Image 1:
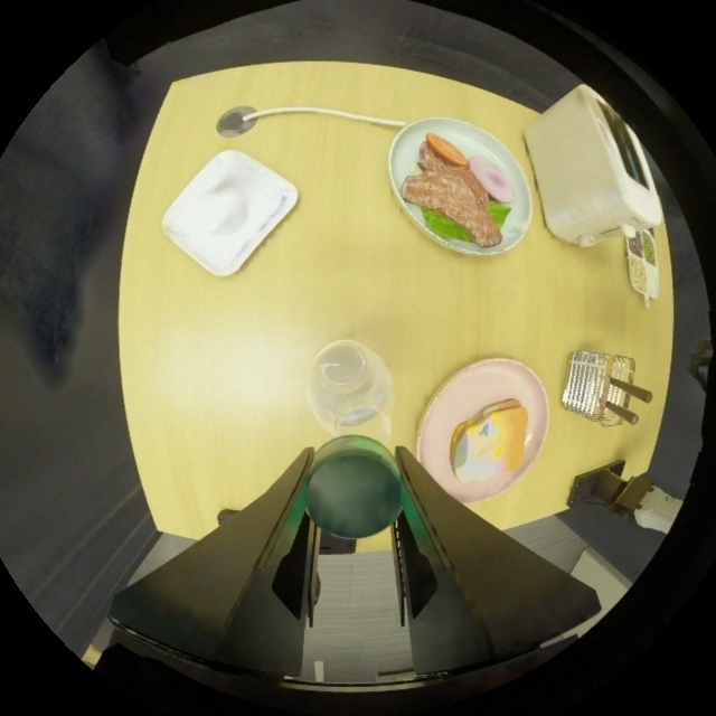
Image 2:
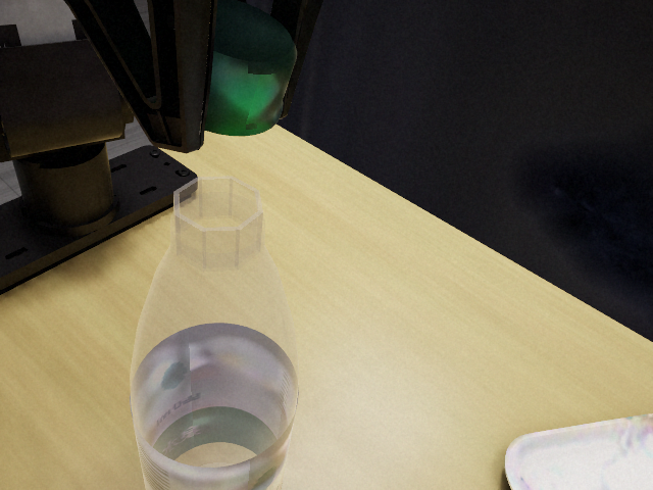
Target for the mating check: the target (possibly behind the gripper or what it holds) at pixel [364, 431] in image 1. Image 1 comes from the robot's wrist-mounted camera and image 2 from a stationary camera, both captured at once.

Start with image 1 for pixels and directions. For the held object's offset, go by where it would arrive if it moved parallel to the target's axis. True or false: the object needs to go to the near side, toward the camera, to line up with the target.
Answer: True

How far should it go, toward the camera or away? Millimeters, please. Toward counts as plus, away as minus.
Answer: +5.4 mm

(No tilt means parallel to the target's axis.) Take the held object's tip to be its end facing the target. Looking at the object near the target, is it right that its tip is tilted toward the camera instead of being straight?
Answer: No

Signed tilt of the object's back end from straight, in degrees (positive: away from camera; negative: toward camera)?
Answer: -12.1°

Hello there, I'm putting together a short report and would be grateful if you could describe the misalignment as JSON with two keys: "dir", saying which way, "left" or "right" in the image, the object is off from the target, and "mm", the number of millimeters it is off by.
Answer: {"dir": "left", "mm": 8.5}

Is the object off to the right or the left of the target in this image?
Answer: The left
